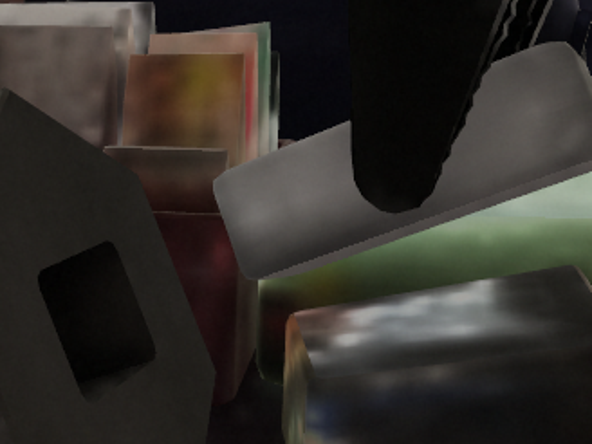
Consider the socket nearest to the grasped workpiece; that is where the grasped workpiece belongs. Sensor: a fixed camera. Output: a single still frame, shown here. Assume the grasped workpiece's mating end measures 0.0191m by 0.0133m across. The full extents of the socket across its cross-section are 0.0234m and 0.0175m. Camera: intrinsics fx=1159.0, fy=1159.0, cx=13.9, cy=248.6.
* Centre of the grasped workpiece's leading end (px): (244, 231)
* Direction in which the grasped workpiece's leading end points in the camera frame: [-0.79, 0.33, 0.52]
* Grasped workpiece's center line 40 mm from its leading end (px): (579, 105)
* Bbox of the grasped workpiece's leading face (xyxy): [201, 180, 285, 285]

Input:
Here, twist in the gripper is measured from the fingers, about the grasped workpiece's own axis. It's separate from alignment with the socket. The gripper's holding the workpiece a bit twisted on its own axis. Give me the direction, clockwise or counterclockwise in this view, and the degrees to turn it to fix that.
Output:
Counterclockwise, 8°

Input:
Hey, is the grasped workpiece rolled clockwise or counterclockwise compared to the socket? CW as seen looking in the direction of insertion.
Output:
Clockwise

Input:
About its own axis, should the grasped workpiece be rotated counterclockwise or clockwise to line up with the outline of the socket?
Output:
Counterclockwise
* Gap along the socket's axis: 20.3 mm
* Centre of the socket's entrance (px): (100, 317)

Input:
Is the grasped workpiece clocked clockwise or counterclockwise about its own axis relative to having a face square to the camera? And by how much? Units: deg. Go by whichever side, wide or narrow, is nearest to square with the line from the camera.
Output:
Clockwise, 7°
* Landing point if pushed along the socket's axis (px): (108, 280)

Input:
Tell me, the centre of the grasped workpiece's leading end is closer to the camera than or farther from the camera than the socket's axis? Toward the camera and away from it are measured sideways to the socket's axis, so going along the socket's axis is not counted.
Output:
Farther
